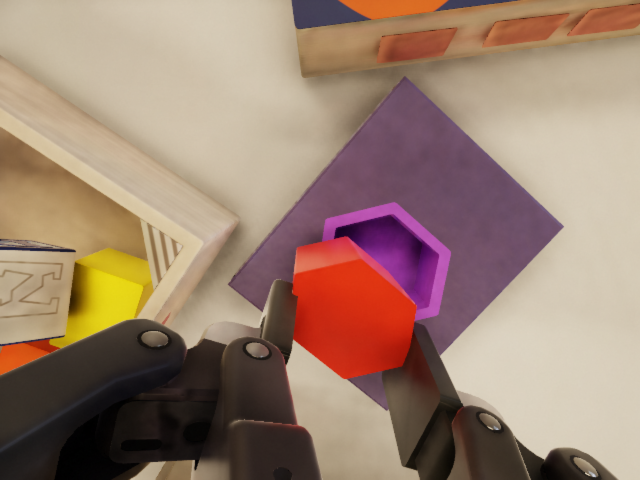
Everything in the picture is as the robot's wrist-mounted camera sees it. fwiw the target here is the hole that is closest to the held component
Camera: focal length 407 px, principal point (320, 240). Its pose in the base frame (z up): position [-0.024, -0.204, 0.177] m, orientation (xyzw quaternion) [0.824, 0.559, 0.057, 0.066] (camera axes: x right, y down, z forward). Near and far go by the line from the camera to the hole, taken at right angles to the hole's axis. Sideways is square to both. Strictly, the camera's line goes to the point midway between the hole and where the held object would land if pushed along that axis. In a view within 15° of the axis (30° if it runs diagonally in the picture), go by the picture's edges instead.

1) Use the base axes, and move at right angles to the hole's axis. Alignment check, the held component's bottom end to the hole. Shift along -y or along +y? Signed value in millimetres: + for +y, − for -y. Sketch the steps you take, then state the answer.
Move right ≈ 17.1 mm, along [-0.06, 1.00, 0.00]
Move farther from the camera ≈ 2.6 mm, along [1.00, 0.06, 0.00]
y: 17.1 × 1.0 + 2.6 × 0.06 = 17.3 mm
Final answer: 17.3
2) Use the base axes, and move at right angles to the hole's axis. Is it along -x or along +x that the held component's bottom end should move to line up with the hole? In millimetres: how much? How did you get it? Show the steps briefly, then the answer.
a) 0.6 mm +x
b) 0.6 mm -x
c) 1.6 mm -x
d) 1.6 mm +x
Move right ≈ 17.1 mm, along [-0.06, 1.00, 0.00]
Move farther from the camera ≈ 2.6 mm, along [1.00, 0.06, 0.00]
x: 17.1 × -0.06 + 2.6 × 1.0 = 1.6 mm
Final answer: d
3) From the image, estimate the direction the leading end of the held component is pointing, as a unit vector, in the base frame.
[0.00, -0.02, -1.00]
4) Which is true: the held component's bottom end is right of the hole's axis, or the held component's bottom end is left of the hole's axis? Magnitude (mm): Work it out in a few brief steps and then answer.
Leading end at (340, 282), hole at (383, 268)
Gap along the axis ≈ 2.4 mm
Pushed straight in, it lands at (339, 281)
Its miss has a component of 44.9 px left
Scale that way ≈ 2.63 px/mm
Offset = 44.9 / 2.63 = 17.1 mm
Final answer: 17.1 mm left
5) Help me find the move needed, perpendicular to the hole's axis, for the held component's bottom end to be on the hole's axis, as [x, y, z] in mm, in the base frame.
[1.5, 17.2, 0.0]
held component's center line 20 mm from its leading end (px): (345, 299)
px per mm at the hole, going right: 2.6
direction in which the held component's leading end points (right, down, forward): [-0.04, -0.17, 0.98]
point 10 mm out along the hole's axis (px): (388, 275)
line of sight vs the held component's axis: 16 degrees
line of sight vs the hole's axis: 17 degrees
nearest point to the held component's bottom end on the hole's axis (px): (384, 269)
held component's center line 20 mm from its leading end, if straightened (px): (344, 299)
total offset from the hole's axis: 17.3 mm
